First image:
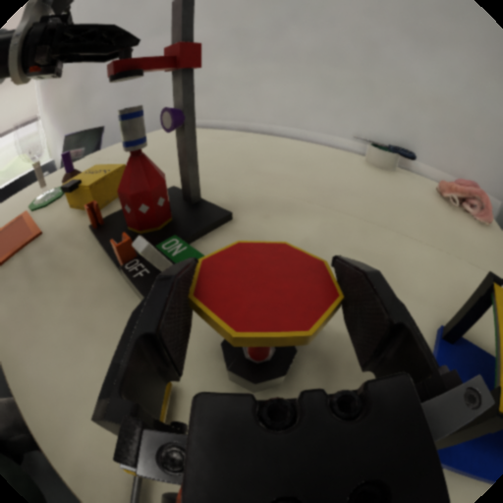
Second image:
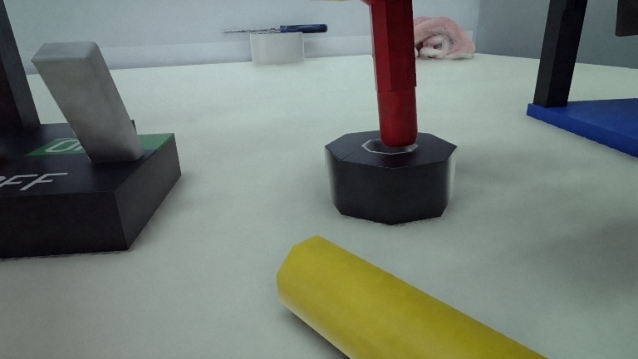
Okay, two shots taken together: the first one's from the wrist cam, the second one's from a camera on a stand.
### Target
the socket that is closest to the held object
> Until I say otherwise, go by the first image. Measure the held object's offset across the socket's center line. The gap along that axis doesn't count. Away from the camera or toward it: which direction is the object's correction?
Away from the camera.

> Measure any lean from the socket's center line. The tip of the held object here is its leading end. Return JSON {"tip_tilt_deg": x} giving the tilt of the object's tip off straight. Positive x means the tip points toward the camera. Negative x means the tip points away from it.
{"tip_tilt_deg": 8}
